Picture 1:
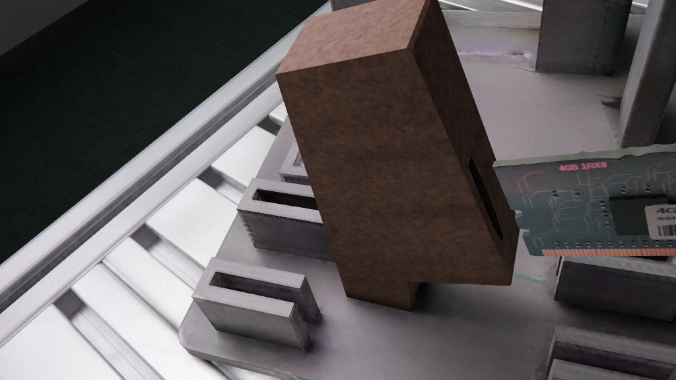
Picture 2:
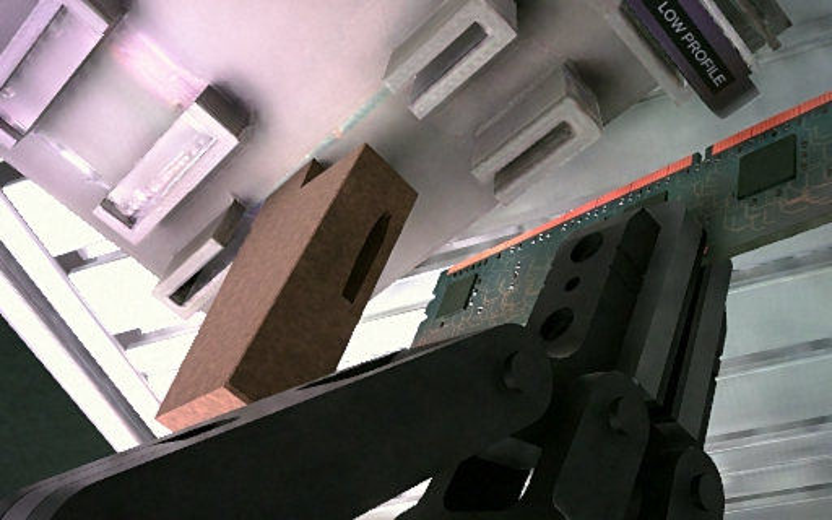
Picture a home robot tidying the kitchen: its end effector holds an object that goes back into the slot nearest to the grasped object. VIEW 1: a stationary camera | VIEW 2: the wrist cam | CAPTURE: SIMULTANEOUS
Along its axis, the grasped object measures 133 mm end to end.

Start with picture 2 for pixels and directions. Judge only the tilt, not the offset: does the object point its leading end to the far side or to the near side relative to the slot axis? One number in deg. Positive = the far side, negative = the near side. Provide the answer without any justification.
1

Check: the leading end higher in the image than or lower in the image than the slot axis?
lower

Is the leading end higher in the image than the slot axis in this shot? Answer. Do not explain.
no

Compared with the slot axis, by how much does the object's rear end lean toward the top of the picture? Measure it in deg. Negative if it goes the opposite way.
-1
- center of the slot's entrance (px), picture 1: [487, 202]
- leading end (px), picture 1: [513, 212]
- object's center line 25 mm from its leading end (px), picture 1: [647, 206]
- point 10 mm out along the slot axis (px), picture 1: [527, 200]
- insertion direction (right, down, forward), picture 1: [-0.85, 0.05, 0.53]
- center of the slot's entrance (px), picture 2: [368, 253]
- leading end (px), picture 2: [424, 319]
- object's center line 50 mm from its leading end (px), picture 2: [594, 248]
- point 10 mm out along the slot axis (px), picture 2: [394, 238]
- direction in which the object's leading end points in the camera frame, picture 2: [-0.65, 0.33, 0.68]
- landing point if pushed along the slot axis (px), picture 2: [392, 332]
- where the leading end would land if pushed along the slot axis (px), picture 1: [459, 213]

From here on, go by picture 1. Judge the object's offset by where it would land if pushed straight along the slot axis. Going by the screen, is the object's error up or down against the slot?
The error is down on the screen.

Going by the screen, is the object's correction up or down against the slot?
The correction is up on the screen.
